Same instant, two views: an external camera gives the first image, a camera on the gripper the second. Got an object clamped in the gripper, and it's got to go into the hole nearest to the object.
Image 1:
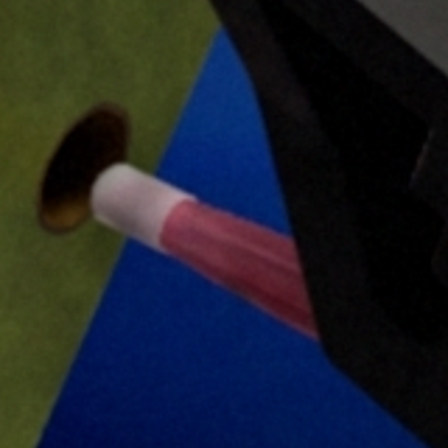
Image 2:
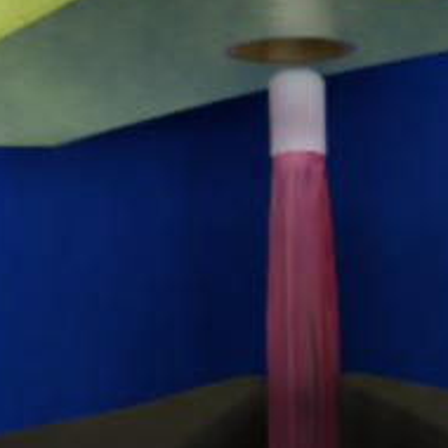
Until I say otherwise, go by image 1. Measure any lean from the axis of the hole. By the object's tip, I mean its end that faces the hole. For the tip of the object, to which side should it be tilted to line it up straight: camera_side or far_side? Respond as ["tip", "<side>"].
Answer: ["tip", "camera_side"]
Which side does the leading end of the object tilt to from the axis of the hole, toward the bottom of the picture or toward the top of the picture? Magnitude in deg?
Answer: 2° down
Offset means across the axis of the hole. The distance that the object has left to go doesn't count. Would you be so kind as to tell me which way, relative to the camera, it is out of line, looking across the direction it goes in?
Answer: Away from the camera
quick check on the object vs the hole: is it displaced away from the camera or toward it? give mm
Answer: away from the camera, 2 mm
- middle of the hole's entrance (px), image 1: (83, 168)
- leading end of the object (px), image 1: (103, 188)
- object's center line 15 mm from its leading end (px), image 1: (242, 257)
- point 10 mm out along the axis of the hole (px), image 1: (177, 220)
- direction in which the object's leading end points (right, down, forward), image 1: [-0.75, -0.36, 0.55]
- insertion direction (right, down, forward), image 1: [-0.76, -0.42, 0.50]
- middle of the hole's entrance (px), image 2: (290, 50)
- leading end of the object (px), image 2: (296, 70)
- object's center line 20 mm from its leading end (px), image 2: (301, 281)
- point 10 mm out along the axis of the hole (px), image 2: (293, 156)
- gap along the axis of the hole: 2 mm
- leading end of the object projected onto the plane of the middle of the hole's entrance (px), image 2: (296, 54)
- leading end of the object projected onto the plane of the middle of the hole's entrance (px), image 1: (88, 179)
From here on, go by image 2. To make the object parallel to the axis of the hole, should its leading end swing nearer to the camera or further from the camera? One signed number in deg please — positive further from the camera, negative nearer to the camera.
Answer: -4
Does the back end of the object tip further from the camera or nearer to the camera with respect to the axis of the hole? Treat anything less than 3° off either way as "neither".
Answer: nearer
